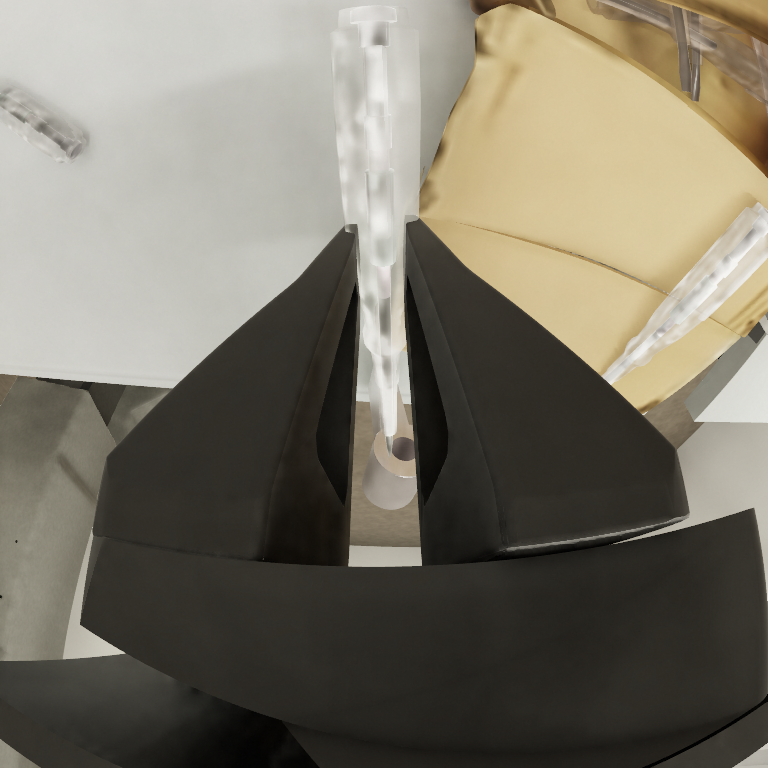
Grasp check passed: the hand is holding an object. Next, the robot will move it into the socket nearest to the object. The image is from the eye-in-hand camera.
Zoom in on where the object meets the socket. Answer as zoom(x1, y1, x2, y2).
zoom(350, 410, 460, 520)
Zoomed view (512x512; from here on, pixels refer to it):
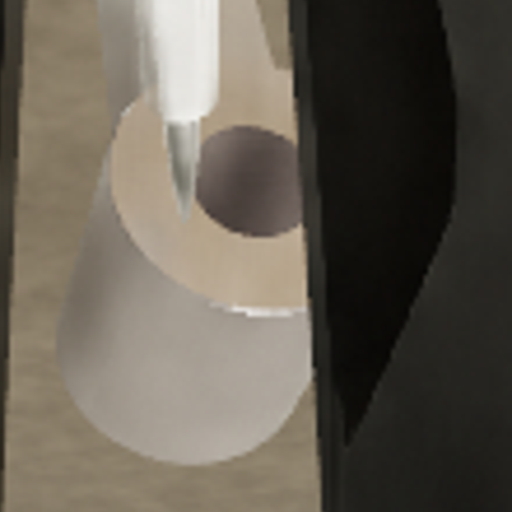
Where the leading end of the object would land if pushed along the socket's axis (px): (174, 227)
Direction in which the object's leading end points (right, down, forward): [0.03, 0.66, 0.75]
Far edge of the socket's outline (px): (273, 131)
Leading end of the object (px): (184, 201)
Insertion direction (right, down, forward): [-0.18, 0.65, 0.74]
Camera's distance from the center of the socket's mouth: 16.7 cm
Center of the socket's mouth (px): (254, 180)
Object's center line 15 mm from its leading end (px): (180, 104)
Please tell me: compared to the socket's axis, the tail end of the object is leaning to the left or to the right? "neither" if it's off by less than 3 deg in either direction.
Left
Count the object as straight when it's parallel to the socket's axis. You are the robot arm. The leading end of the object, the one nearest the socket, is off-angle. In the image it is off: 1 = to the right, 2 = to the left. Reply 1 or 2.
1
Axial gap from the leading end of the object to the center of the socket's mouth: 4.5 mm
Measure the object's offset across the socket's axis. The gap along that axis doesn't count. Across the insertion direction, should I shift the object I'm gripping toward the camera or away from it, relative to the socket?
I should shift it away from the camera.
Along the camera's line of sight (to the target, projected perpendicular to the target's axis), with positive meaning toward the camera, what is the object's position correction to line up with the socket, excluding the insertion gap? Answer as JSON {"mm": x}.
{"mm": -7.9}
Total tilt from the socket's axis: 12 deg
